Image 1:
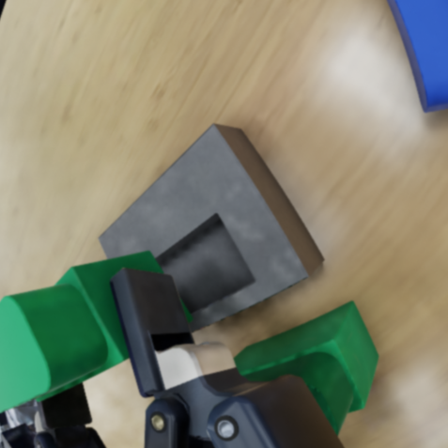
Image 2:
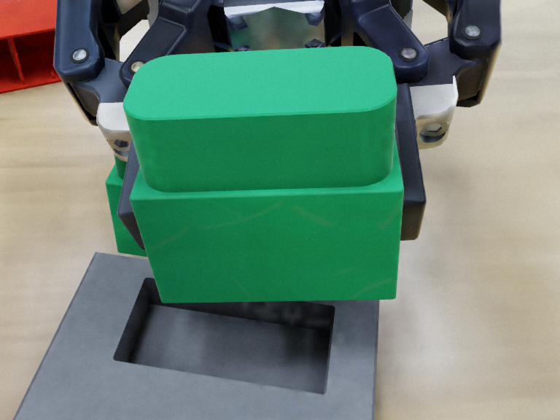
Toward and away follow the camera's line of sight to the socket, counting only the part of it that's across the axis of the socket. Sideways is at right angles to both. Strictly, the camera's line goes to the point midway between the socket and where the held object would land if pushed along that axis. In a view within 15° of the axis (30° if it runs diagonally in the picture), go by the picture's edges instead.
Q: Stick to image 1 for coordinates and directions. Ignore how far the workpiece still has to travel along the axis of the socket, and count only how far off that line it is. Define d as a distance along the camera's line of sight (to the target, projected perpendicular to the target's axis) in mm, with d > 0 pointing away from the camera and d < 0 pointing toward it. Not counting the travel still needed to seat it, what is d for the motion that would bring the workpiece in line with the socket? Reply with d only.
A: -13

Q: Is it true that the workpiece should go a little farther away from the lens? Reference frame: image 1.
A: No

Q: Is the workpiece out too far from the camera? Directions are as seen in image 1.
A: Yes

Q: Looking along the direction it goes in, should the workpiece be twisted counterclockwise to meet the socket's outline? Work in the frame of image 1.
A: No.

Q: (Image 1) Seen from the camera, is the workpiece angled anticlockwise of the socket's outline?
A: Yes

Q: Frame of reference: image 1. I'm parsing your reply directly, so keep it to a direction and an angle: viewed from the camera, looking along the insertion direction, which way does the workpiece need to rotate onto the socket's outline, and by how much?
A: clockwise 6.1°

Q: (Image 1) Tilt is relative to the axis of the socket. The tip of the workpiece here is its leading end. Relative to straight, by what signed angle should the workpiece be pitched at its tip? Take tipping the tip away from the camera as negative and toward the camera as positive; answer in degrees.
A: +7.8°

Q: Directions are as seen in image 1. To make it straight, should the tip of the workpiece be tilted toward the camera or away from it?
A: The tip should be tilted 7.8° toward the camera.

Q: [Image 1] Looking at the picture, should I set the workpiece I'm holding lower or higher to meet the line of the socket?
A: higher

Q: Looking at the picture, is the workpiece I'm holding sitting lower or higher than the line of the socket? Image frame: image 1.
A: lower
